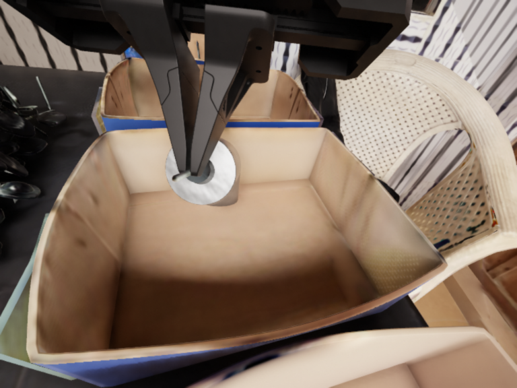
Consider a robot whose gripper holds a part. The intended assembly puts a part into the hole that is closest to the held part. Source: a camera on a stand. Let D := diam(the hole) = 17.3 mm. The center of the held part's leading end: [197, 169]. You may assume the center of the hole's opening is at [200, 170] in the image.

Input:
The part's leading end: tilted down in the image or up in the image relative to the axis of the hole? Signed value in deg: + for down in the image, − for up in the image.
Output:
-1
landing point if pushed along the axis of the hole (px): [198, 168]
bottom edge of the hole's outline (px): [201, 184]

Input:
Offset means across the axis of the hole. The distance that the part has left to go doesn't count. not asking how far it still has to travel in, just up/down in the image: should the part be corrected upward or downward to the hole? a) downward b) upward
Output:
a

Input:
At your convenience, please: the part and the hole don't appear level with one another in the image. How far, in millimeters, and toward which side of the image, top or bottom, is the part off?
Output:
Toward the top, 1 mm
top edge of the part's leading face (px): [196, 155]

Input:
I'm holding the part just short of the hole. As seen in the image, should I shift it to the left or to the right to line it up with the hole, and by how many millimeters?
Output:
To the right, 1 mm

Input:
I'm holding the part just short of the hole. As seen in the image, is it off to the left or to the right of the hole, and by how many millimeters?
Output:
To the left, 1 mm
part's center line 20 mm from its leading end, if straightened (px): [187, 173]
